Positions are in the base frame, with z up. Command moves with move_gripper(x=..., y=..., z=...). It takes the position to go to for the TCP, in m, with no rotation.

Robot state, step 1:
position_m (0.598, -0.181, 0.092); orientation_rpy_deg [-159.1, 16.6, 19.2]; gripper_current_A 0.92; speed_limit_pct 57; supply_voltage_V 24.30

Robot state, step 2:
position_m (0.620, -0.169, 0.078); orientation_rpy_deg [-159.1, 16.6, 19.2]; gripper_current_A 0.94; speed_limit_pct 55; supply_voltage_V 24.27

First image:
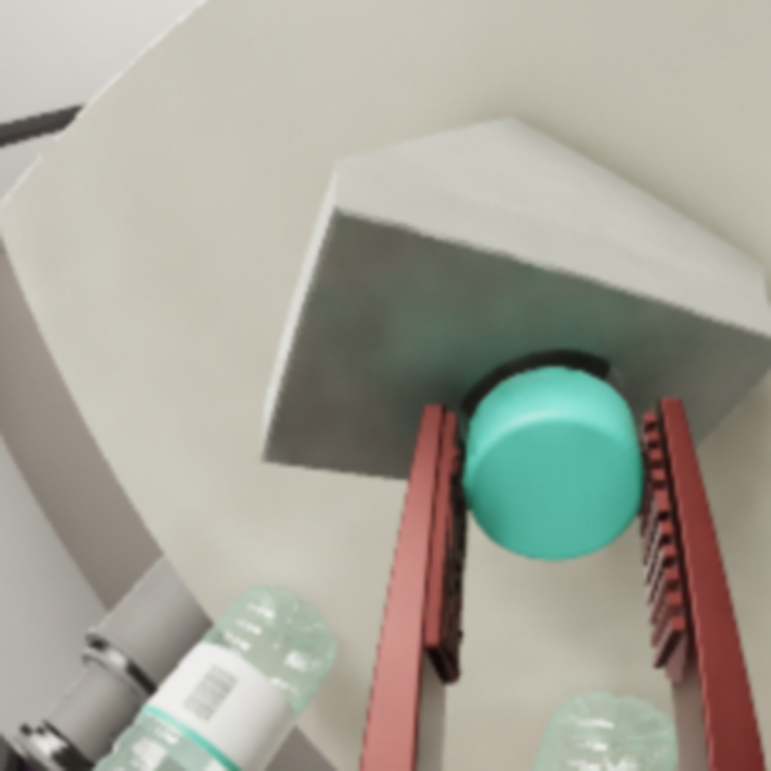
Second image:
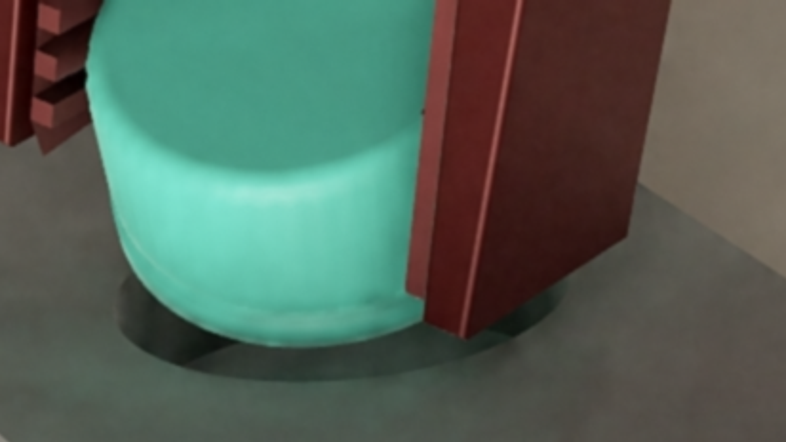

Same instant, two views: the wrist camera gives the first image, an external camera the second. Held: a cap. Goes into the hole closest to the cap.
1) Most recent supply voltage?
24.27 V
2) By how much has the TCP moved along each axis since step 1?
(0.022, 0.012, -0.014)
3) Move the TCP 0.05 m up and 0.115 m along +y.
move_gripper(x=0.620, y=-0.054, z=0.128)
